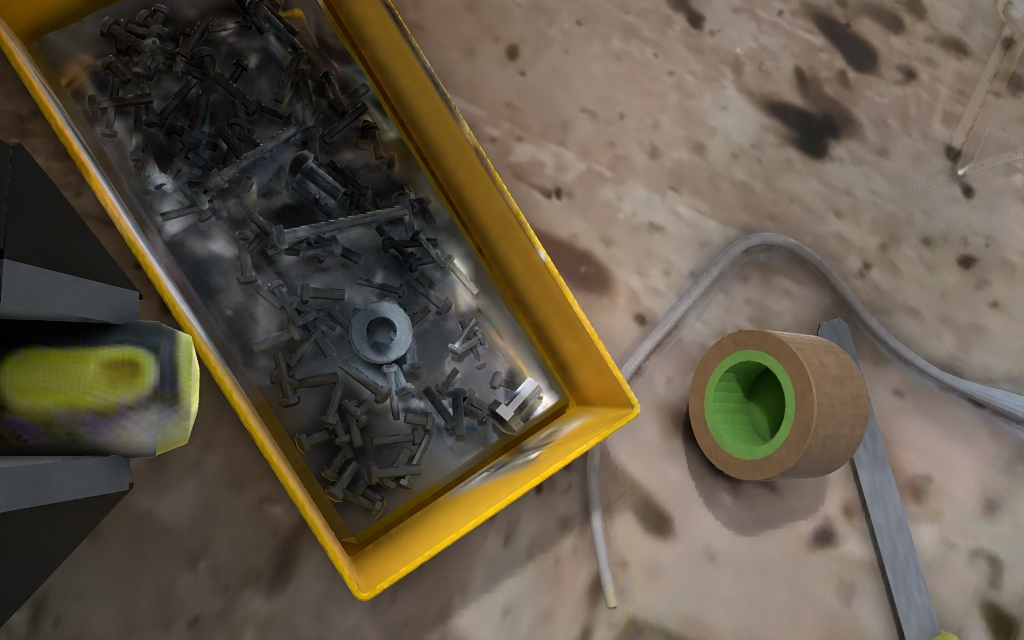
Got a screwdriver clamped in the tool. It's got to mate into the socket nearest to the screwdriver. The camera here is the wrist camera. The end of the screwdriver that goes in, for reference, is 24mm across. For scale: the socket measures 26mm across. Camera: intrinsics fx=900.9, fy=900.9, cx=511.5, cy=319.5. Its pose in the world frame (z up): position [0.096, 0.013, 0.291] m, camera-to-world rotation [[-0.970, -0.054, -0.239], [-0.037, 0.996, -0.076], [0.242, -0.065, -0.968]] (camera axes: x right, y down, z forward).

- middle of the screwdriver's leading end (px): (198, 389)
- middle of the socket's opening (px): (747, 404)
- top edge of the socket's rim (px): (747, 360)
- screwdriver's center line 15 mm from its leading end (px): (105, 388)
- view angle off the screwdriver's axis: 87 degrees
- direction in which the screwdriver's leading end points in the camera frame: [0.93, 0.04, 0.37]
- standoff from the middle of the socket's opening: 165 mm
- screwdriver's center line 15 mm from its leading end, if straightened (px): (109, 387)
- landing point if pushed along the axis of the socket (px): (757, 405)

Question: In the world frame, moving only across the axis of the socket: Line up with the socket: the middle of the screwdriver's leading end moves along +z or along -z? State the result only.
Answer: -z

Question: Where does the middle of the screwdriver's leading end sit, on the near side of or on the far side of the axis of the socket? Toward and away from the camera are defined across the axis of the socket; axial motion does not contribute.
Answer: near side

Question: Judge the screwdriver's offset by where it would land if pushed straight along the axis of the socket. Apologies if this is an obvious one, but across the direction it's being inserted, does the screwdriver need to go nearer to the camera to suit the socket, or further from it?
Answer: further

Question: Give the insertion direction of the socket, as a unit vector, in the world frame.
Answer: [-0.90, 0.00, -0.43]

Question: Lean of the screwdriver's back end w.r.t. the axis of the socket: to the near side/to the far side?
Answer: far side

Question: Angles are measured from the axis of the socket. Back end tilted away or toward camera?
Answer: away

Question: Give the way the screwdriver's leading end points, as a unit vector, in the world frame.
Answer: [-0.99, -0.02, -0.13]

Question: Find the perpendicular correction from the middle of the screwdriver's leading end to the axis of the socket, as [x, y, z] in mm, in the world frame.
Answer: [1.4, -0.1, -3.0]
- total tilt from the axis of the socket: 18 degrees
